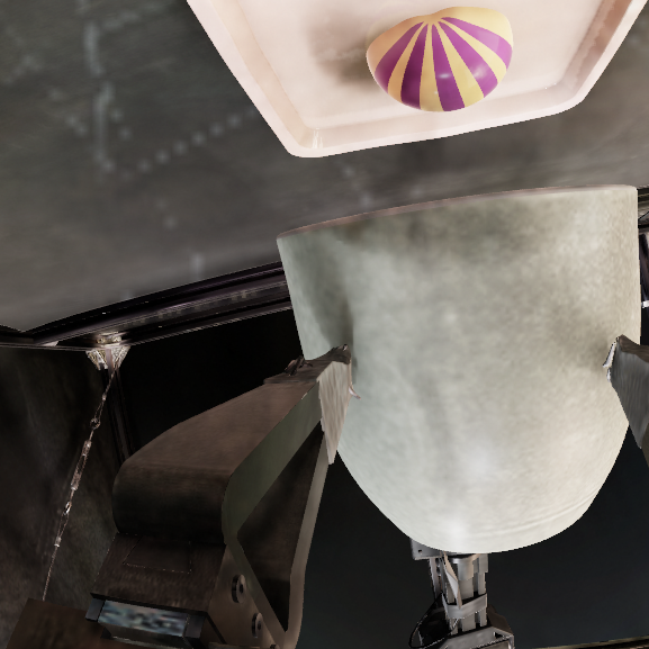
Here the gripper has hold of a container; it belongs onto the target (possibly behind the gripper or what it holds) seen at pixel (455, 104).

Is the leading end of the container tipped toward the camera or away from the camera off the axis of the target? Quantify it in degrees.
toward, 12°
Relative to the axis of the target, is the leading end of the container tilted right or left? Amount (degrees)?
right, 6°
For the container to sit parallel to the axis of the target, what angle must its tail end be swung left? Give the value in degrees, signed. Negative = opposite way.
-6
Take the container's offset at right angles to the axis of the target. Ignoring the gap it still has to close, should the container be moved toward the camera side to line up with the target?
No
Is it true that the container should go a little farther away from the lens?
Yes
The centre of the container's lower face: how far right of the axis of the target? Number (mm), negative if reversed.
-7.8
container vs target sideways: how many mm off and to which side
7.8 mm, left
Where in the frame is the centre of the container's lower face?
(457, 207)
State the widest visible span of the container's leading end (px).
360 px
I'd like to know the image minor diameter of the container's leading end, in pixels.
19 px
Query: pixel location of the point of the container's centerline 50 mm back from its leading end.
(475, 347)
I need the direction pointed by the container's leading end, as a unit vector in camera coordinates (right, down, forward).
[-0.13, -0.98, -0.14]
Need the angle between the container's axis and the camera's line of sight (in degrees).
87°
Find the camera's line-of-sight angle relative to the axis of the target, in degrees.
65°
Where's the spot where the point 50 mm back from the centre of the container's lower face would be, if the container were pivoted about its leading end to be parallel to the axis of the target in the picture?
(489, 348)
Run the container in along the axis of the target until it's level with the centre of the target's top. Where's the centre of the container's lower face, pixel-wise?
(433, 105)
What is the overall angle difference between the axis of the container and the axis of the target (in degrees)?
13°
